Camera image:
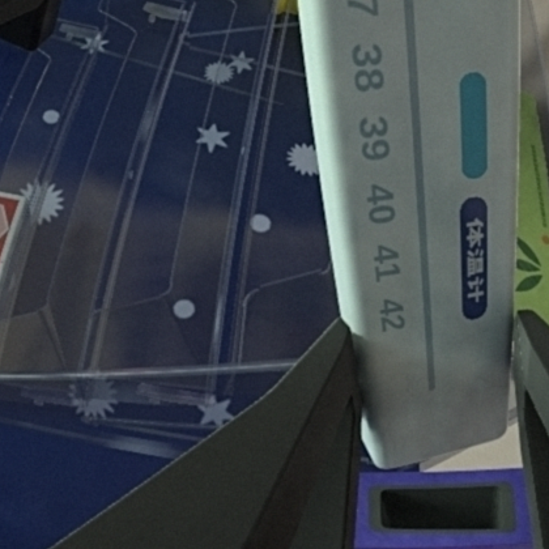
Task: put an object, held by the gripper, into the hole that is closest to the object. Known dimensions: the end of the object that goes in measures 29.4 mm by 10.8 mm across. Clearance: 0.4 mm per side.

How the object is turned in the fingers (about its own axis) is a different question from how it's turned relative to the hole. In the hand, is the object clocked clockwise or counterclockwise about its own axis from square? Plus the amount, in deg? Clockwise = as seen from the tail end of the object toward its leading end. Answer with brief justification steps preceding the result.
Across its leading end, its midline runs from (375, 462) to (496, 423)
Square in the fingers, that would run from (372, 445) to (502, 439)
So it's rolled about 20° counterclockwise
=> Counterclockwise, 20°
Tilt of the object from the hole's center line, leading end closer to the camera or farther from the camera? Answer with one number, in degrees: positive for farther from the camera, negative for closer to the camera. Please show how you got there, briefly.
If it were straight, the object would be seen about 26° from end-on
It's seen about 41° from end-on
Its tail end leans 41 - 26 = 15° farther from the camera, so its leading end points closer to the camera
=> -15
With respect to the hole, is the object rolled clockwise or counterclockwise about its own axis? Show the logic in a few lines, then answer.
Across its leading end, its midline runs from (375, 462) to (496, 423)
Matched to the hole, that would run from (372, 444) to (502, 440)
So it's rolled about 21° counterclockwise
=> Counterclockwise
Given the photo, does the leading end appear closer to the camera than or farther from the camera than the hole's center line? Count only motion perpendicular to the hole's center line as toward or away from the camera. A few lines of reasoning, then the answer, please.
Leading end at (437, 443), hole at (441, 509)
Gap along the axis ≈ 28.7 mm
Pushed straight in, it lands at (441, 492)
Its miss has a component of 17.5 px farther from the camera
Scale that way ≈ 3.69 px/mm
Offset = 17.5 / 3.69 = 4.7 mm
=> Farther
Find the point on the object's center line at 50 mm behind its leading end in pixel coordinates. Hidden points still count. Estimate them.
(426, 241)
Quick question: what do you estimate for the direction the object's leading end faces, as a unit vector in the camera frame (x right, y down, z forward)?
[0.05, 0.87, 0.50]
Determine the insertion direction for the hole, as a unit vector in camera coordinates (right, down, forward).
[0.05, 0.71, 0.70]
